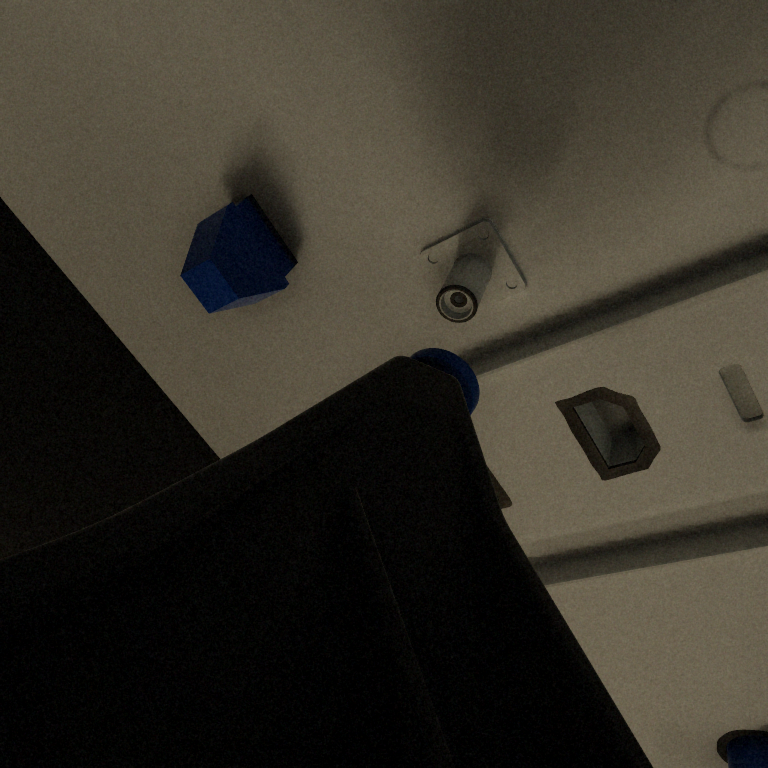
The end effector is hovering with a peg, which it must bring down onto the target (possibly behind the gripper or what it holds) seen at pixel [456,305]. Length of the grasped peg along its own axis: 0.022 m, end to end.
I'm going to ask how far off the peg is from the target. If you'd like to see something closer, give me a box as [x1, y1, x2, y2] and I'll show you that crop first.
[300, 240, 540, 480]
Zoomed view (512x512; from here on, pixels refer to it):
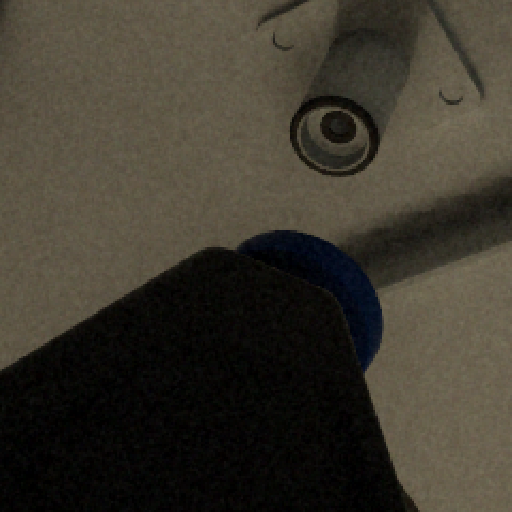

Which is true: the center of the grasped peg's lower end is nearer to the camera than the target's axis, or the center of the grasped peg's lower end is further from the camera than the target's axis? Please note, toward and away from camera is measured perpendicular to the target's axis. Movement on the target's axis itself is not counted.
Further

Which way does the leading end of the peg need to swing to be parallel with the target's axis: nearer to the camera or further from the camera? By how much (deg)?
Nearer, 3°

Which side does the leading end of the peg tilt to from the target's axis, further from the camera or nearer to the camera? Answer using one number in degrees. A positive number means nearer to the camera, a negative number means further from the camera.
-3

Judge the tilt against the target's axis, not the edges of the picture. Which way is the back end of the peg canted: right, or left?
It's canted left.

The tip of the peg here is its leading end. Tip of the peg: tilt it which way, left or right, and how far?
10° to the left
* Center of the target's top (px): (333, 139)
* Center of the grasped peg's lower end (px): (300, 308)
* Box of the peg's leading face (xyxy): [219, 227, 385, 385]
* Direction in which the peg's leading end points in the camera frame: [0.43, -0.45, 0.78]
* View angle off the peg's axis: 36°
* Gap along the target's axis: 2.19 cm
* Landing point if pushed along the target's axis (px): (357, 176)
